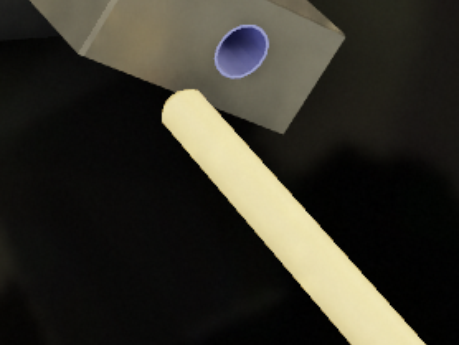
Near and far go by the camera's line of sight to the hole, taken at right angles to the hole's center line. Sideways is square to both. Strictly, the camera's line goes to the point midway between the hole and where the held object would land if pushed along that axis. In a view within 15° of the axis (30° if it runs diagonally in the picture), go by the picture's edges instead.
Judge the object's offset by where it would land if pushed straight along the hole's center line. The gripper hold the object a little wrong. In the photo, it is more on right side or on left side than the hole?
Left side
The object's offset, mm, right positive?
-9.3 mm
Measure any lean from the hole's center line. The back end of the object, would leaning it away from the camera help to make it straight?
No
